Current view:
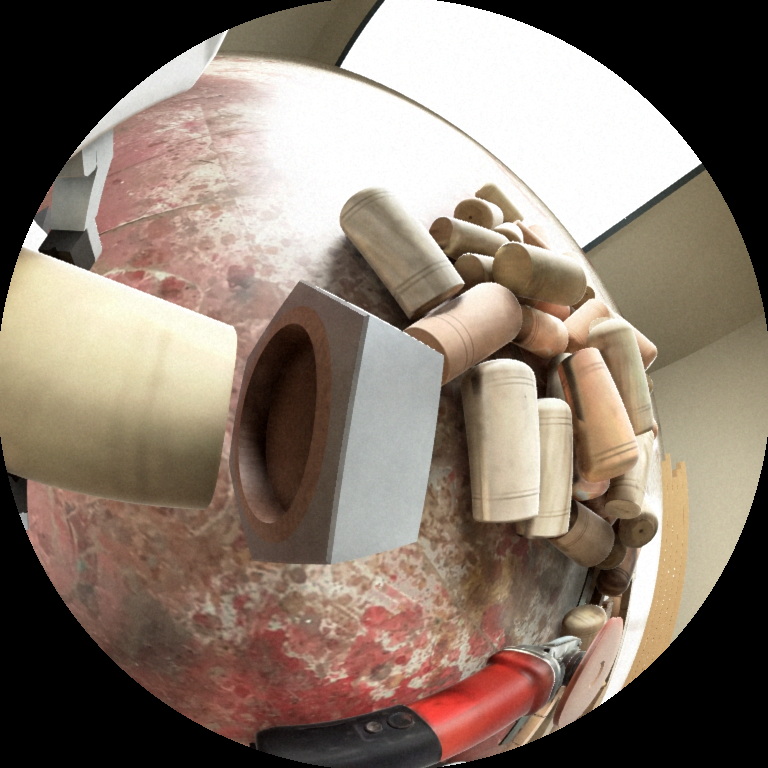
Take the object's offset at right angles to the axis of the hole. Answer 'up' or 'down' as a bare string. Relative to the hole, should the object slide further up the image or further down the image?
up
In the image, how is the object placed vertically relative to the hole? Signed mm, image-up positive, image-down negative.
-2.1 mm
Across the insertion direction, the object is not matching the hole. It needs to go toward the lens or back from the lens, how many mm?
Toward the lens, 11.1 mm.
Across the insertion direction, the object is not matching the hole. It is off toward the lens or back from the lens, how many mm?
Back from the lens, 11.1 mm.
